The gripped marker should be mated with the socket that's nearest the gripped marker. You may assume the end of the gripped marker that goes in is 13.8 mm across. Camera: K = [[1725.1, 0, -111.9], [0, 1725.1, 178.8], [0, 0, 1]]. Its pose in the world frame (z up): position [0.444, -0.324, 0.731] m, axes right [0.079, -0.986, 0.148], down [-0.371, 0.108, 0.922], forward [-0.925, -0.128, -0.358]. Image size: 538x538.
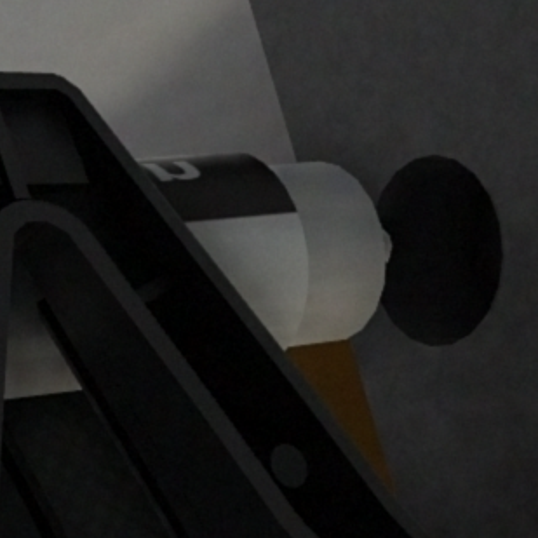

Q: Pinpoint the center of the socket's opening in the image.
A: [432, 250]

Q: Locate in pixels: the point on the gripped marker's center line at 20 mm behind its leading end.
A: [174, 266]

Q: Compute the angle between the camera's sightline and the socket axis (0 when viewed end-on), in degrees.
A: 48

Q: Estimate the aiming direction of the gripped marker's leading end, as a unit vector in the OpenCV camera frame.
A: [0.90, -0.06, 0.43]

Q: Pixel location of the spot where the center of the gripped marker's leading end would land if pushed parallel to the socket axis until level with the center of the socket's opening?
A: [427, 244]

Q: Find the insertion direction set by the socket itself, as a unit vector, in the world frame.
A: [-0.31, -0.95, 0.00]

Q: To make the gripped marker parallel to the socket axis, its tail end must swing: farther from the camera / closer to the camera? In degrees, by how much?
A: 1° farther

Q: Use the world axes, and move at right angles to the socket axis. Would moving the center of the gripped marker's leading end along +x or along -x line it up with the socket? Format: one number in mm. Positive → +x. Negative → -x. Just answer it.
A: 0.4

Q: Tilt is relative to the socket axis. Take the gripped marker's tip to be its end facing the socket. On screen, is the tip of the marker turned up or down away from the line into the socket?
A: up

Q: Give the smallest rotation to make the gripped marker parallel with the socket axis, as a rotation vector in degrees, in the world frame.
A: [-4, 1, 0]

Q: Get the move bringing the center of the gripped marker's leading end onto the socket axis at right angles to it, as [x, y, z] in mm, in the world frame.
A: [0.4, -0.1, 0.6]

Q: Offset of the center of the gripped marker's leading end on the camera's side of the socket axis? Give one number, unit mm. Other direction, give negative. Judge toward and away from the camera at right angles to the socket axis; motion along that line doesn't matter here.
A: -0.6
